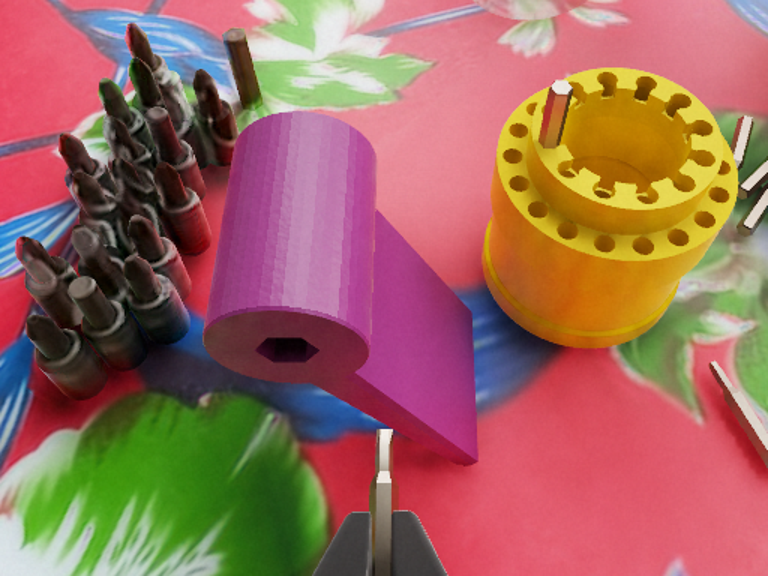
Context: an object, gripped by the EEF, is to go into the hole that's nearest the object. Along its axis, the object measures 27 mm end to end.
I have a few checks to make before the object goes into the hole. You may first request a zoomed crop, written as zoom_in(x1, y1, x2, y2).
zoom_in(40, 106, 510, 576)
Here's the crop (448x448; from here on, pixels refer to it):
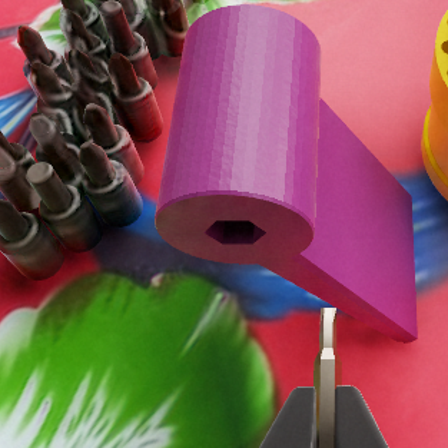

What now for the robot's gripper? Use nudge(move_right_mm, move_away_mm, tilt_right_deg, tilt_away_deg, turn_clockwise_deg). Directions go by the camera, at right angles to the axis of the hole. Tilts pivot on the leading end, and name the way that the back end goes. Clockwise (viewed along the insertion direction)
nudge(-16.3, -5.3, -1, -1, 0)
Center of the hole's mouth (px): [235, 232]
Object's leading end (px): [328, 308]
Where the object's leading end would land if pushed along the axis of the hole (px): [329, 251]
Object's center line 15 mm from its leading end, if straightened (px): [326, 400]
